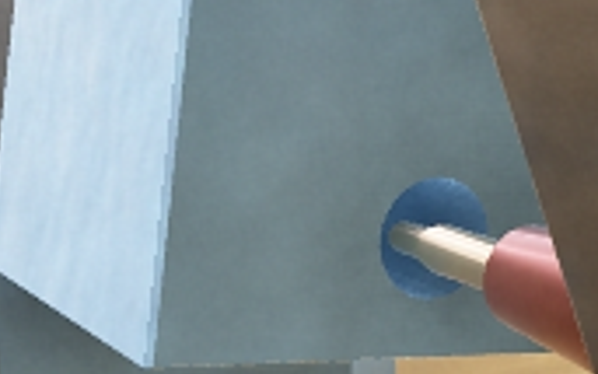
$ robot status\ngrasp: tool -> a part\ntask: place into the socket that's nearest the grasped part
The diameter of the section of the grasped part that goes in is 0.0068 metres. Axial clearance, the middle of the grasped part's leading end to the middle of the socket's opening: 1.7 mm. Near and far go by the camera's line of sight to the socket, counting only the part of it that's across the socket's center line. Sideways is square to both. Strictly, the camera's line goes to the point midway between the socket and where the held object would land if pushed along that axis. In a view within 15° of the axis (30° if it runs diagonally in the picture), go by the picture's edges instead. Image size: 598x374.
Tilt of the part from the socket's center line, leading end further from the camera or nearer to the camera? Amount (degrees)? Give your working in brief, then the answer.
Leading end at [389, 232]
20 mm back along its center line: [531, 278]
If it were straight, that would be at [525, 281]
The difference has a component of 5.1 px further from the camera
At about 13.28 px/mm, that's 5.1 / 13.28 = 0.4 mm
Its rear end leans asin(0.4 / 20) = 1° that way, so its leading end points nearer to the camera
Final answer: Nearer, 1°

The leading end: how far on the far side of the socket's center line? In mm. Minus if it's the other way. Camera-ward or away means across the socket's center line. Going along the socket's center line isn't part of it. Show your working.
Leading end at [389, 232], socket at [434, 238]
Gap along the axis ≈ 1.7 mm
Pushed straight in, it lands at [379, 228]
Its miss has a component of 54.7 px nearer to the camera
Scale that way ≈ 11.93 px/mm
Offset = 54.7 / 11.93 = 4.6 mm
Final answer: -4.6

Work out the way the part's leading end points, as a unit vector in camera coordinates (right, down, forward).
[-0.56, 0.03, 0.83]

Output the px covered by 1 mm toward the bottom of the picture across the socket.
13.8

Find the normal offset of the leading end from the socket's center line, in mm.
4.6 mm
